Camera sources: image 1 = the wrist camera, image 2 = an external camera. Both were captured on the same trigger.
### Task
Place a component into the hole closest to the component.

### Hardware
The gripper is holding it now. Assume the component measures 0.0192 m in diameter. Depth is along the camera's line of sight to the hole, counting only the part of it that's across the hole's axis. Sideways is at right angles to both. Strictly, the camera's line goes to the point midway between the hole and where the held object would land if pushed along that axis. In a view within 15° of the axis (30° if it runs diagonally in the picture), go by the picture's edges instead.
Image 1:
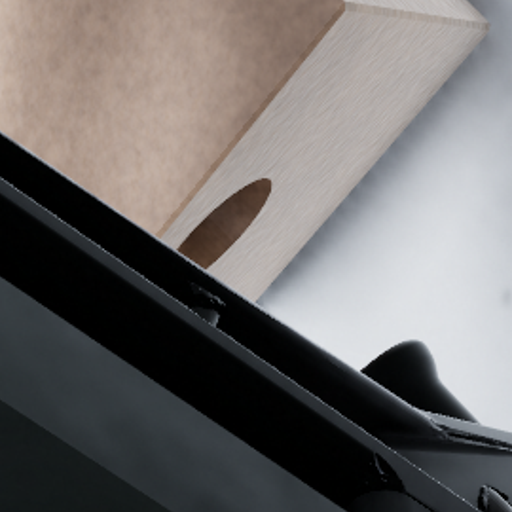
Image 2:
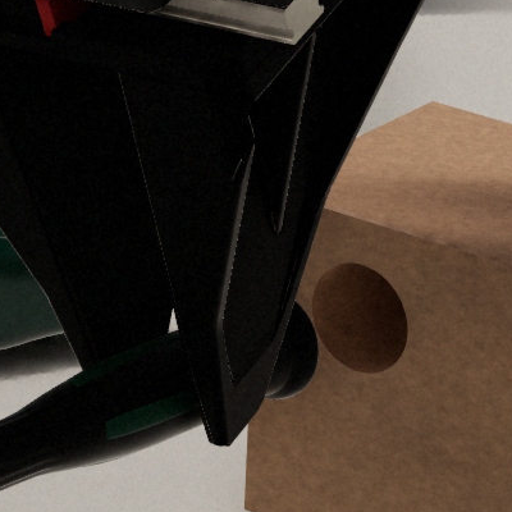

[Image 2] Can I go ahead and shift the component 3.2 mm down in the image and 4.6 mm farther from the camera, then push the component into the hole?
No. Tilt the component's tail end 3° down in the image and 3° farther from the camera, pivoting on its leading end. Then make that move, and slide it straight in.
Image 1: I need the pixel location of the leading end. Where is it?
(357, 385)
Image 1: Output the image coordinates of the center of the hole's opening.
(215, 236)
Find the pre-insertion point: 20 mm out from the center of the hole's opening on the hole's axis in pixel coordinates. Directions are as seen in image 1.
(323, 346)
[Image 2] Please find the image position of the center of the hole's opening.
(359, 318)
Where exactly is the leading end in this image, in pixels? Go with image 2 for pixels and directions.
(277, 340)
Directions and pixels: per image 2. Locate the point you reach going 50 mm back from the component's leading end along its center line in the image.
(98, 415)
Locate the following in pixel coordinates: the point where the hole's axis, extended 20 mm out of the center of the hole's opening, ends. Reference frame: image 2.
(293, 353)
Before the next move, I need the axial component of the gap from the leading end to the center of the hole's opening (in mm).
27.3 mm
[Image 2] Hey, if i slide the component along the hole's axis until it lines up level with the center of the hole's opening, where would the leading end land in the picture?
(368, 292)
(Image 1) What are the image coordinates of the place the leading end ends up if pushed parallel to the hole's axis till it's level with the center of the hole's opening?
(205, 230)
